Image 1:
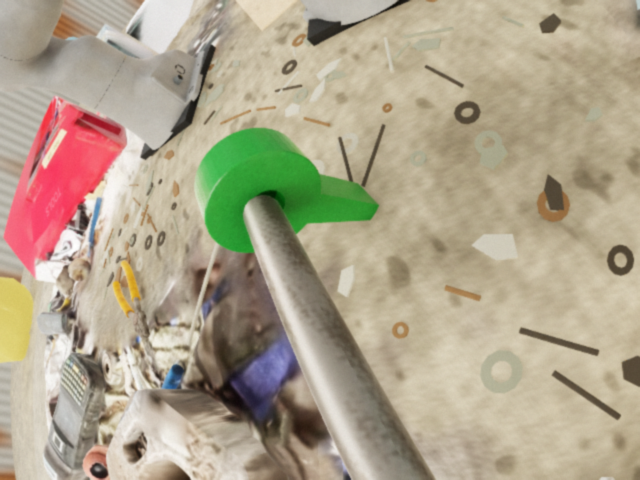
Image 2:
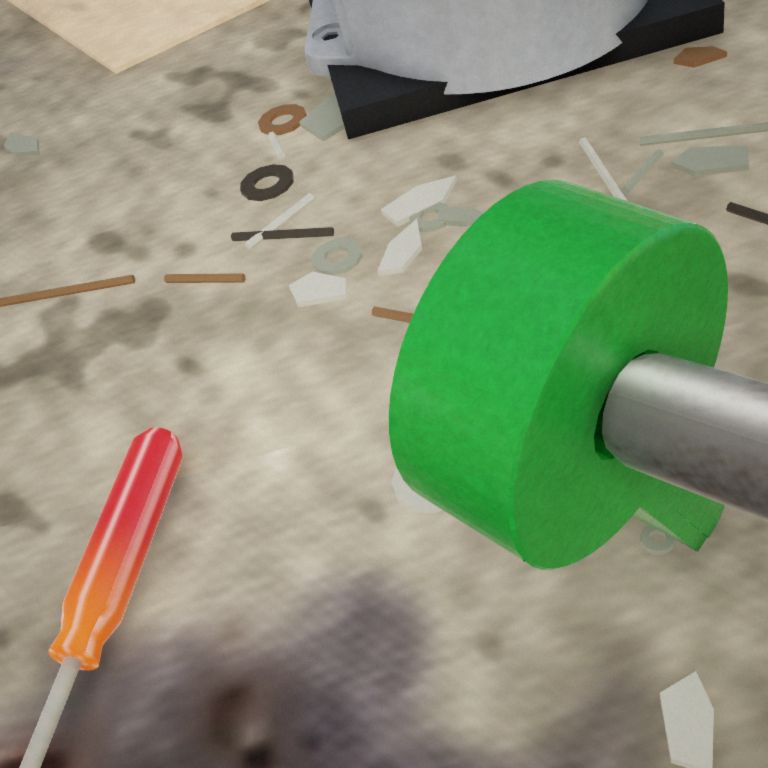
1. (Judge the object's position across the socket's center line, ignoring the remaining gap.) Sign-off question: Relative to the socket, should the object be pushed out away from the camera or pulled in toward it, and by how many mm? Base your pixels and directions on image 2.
Out away from the camera, 4 mm

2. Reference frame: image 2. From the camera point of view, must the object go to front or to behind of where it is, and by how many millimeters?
To behind, 4 mm

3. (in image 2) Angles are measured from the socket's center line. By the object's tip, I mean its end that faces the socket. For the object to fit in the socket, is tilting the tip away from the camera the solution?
No

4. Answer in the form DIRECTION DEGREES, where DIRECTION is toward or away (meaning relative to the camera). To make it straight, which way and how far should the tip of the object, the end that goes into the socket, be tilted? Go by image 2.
toward 7

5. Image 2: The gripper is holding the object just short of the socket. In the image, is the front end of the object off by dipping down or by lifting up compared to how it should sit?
down

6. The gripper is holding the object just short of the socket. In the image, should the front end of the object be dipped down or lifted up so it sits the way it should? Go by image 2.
up
